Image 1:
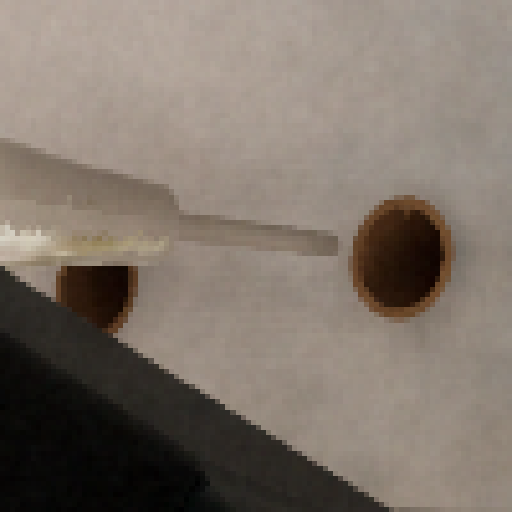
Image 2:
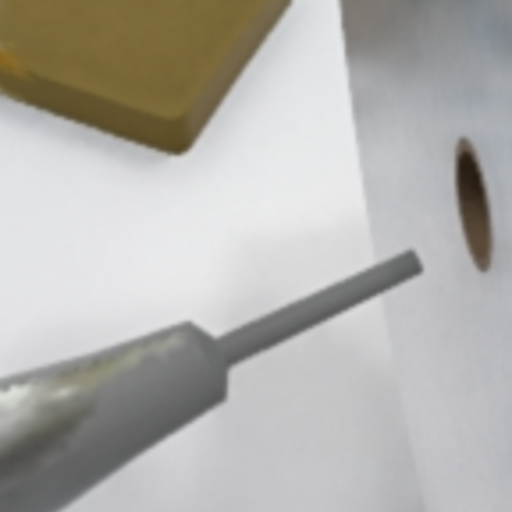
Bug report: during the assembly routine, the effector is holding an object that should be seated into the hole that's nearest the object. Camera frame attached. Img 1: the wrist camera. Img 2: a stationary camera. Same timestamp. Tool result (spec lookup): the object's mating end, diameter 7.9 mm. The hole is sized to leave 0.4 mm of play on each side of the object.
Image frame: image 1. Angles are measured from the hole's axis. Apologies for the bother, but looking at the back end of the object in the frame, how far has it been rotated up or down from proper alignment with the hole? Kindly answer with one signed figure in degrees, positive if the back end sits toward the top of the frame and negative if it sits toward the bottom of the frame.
-6°
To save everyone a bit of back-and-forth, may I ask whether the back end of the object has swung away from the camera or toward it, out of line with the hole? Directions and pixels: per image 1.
Away
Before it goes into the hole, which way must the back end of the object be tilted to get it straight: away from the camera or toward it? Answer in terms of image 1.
The back end must be tilted 14° toward the camera.
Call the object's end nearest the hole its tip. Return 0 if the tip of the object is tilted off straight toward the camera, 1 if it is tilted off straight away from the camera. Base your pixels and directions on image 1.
0
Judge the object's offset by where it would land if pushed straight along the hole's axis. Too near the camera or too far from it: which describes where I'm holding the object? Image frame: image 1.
Too far from it.
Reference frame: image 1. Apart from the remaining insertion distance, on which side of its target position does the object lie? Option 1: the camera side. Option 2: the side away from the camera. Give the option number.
2
